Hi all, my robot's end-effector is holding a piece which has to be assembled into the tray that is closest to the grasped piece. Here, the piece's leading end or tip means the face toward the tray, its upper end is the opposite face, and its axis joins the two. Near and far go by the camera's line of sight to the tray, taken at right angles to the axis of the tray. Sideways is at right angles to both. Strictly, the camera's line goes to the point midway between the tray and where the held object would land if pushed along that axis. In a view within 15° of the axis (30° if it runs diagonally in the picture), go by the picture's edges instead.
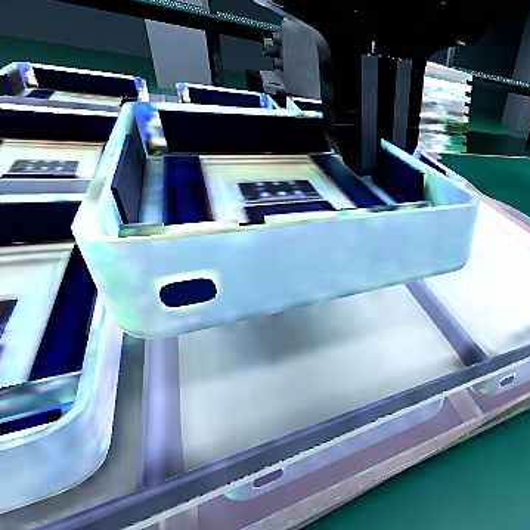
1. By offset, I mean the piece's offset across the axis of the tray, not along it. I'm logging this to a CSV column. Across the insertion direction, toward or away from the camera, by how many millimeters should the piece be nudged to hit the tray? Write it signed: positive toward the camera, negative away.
-8.7

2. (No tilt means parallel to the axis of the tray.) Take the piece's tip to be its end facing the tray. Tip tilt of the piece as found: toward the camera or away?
As found, the tip is tilted 2° toward the camera.

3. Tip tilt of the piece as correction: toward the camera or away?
As correction, the tip should be tilted 2° away from the camera.

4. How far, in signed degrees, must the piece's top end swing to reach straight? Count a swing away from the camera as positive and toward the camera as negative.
-2°

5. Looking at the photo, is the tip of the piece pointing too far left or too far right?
It's pointing too far right.

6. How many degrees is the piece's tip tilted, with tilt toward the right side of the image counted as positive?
3°

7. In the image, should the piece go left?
No
